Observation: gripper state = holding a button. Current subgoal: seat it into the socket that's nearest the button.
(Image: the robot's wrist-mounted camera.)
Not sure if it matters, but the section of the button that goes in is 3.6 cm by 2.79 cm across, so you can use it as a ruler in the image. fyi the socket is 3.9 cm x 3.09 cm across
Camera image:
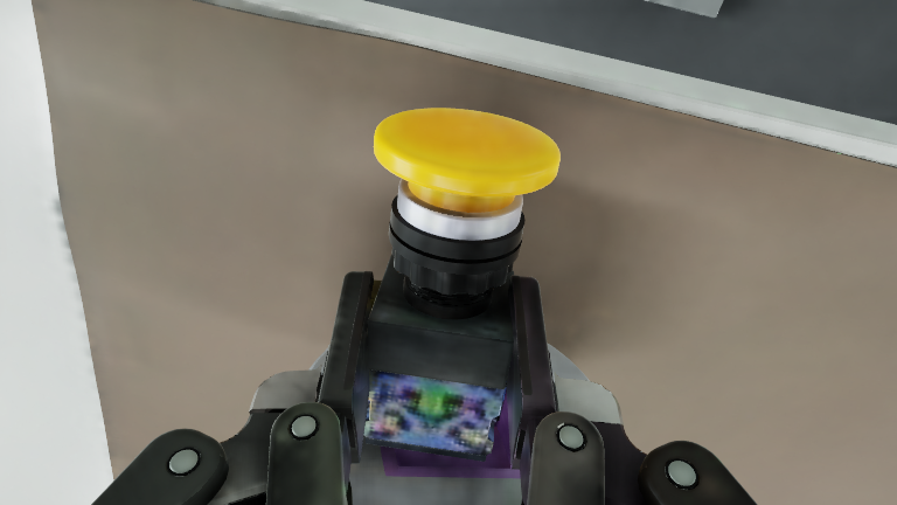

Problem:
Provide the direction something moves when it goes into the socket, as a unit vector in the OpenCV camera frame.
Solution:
[-0.14, 0.81, 0.58]
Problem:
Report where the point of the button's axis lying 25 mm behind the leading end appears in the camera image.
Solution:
[441, 338]
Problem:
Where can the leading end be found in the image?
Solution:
[431, 411]
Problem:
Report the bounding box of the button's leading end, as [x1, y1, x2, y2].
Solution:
[355, 367, 497, 463]
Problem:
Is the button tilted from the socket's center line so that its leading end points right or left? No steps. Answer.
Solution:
Right
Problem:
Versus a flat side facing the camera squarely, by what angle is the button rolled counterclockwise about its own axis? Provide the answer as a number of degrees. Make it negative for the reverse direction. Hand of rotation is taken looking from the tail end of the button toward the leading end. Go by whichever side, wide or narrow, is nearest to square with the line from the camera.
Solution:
-1
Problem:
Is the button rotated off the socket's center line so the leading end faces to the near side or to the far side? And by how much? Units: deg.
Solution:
5 degrees to the near side
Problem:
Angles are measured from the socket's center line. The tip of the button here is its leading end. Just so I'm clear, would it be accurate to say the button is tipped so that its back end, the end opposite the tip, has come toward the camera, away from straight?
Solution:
No
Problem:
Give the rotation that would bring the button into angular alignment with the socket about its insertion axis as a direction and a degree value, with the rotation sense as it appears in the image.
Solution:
anticlockwise 10 deg
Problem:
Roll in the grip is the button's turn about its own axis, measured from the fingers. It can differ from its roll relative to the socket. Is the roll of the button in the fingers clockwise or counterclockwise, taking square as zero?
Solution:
Clockwise
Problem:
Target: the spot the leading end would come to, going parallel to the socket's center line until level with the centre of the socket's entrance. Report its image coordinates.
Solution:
[428, 428]
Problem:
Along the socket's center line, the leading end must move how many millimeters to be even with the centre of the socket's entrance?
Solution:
7 mm
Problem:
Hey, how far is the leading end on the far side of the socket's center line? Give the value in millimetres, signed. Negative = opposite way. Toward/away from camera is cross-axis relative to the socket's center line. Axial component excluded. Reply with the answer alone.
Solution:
-6
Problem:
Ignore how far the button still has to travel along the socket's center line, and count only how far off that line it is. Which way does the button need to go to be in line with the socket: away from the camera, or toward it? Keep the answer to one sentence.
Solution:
It needs to go away from the camera.
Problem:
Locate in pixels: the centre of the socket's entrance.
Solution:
[459, 418]
